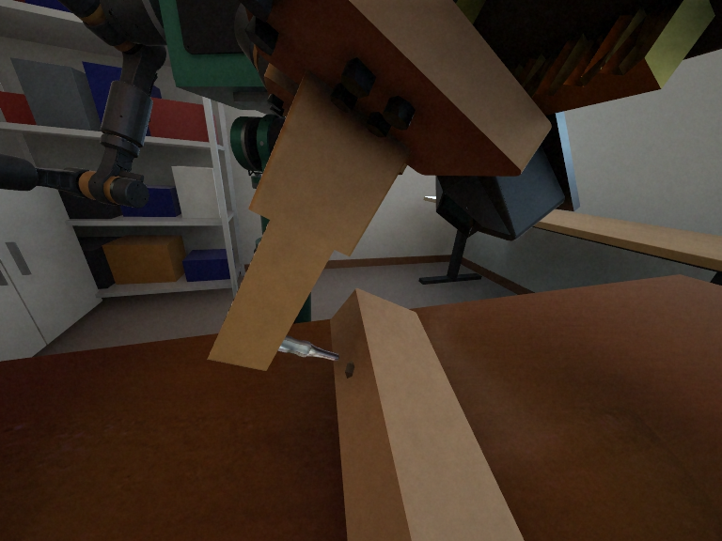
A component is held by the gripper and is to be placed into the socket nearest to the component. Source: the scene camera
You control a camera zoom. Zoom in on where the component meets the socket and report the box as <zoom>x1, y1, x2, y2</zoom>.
<zoom>250, 300, 380, 430</zoom>
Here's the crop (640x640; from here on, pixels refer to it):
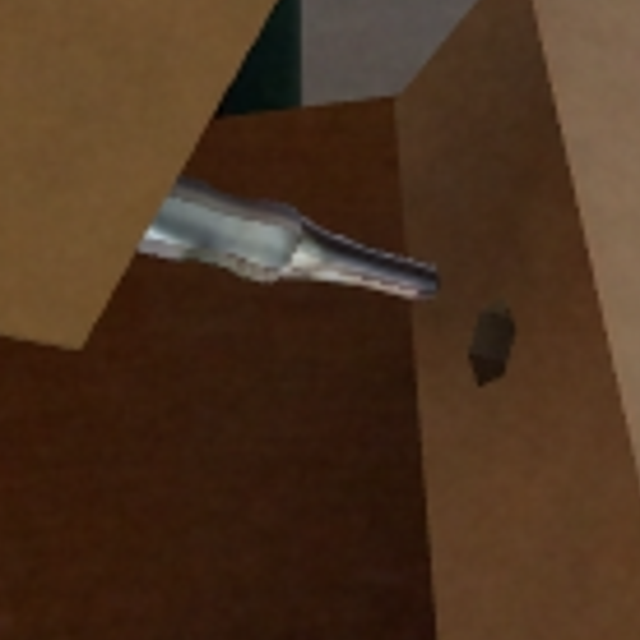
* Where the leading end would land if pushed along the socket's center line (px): [512, 303]
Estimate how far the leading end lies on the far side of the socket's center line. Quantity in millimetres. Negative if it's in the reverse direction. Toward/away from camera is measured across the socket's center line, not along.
-1.5
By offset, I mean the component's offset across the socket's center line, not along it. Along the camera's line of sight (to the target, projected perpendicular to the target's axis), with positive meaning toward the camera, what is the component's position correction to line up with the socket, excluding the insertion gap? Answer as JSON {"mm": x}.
{"mm": -1.5}
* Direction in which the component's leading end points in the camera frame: [0.84, 0.38, 0.39]
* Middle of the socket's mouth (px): [491, 342]
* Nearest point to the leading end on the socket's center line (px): [412, 324]
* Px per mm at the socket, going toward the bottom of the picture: 16.5
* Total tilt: 4°
